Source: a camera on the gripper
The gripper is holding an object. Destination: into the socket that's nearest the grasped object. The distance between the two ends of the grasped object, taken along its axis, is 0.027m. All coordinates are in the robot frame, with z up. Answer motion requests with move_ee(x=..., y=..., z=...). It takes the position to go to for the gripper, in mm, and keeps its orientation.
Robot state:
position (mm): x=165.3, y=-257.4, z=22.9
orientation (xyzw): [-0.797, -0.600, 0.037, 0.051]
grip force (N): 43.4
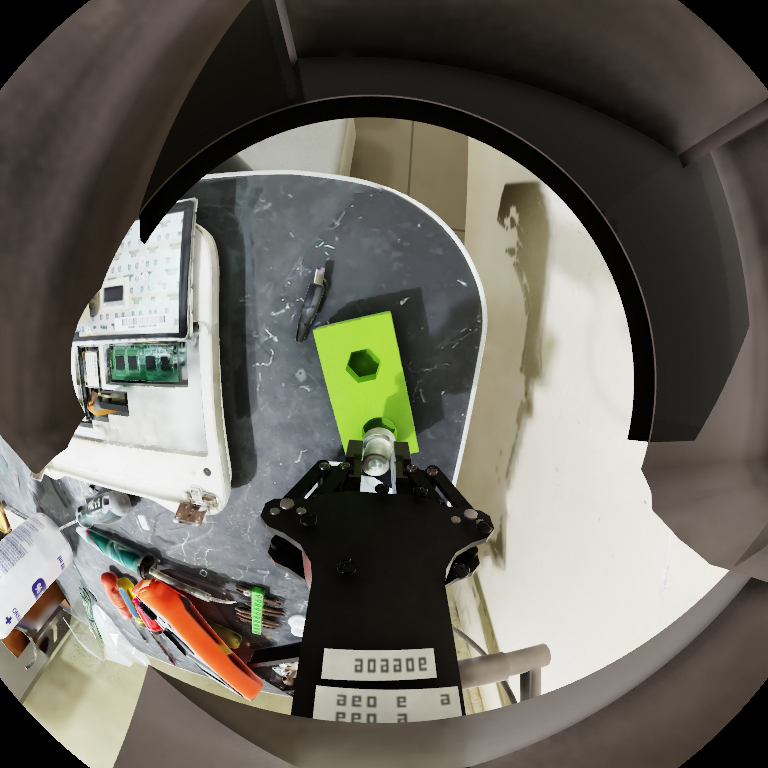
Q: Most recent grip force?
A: 43.4 N
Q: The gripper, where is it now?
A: x=165.3, y=-257.4, z=22.9
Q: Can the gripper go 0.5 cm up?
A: move_ee(x=165.3, y=-257.4, z=27.9)
